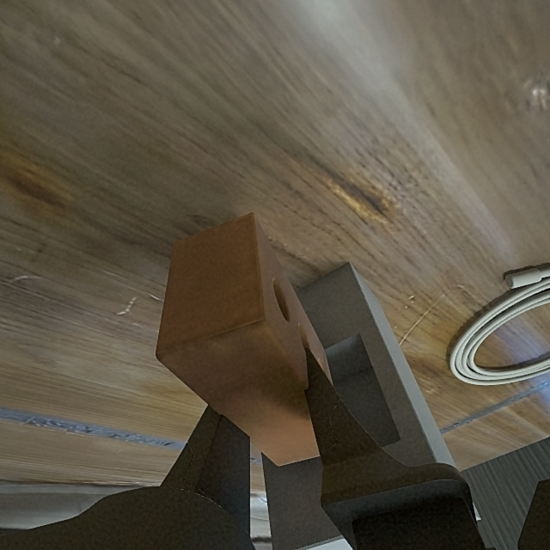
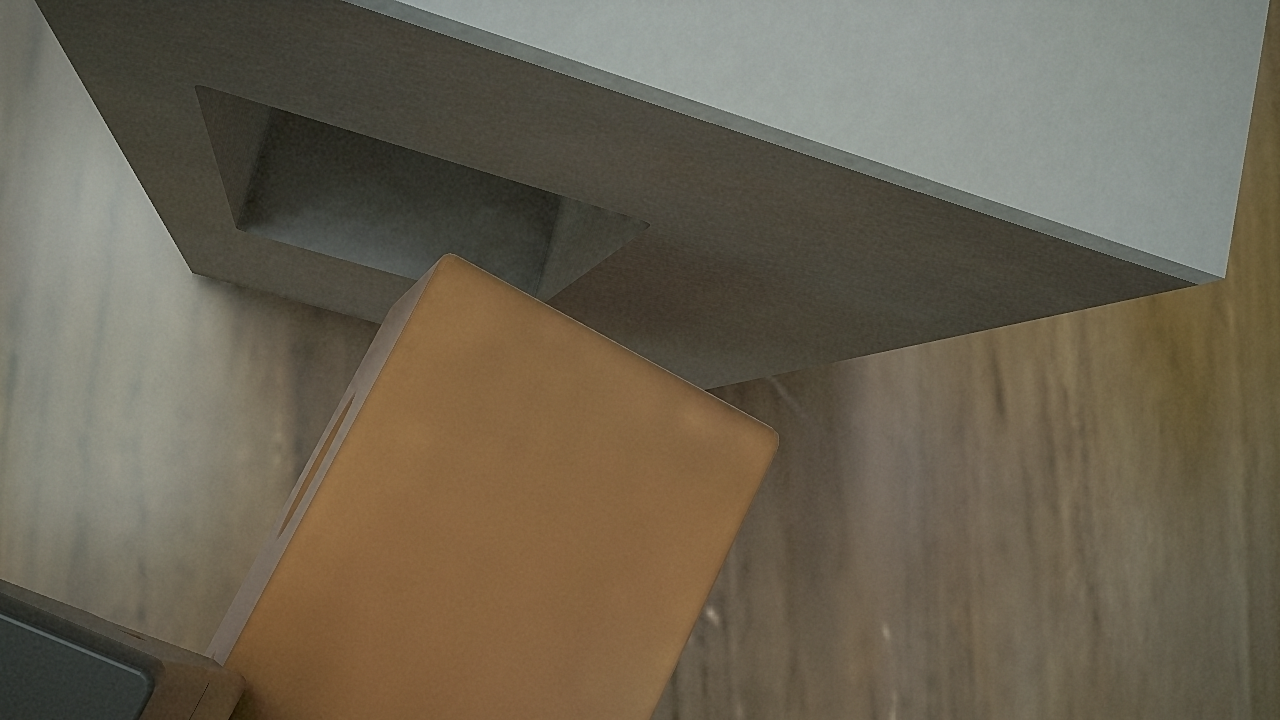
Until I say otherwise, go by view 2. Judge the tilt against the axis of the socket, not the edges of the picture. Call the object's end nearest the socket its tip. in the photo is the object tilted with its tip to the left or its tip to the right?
right
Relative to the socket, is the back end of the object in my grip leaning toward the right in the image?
No
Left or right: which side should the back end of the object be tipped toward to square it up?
Right
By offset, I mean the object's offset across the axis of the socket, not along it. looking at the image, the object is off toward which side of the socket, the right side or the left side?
the right side
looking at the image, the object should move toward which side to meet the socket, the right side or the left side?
the left side
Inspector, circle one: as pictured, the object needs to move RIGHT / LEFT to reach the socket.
Left
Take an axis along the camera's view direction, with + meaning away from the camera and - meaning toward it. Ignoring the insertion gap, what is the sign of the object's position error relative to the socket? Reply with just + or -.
+
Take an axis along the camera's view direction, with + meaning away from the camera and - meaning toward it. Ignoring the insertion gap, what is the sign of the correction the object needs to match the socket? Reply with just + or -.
-
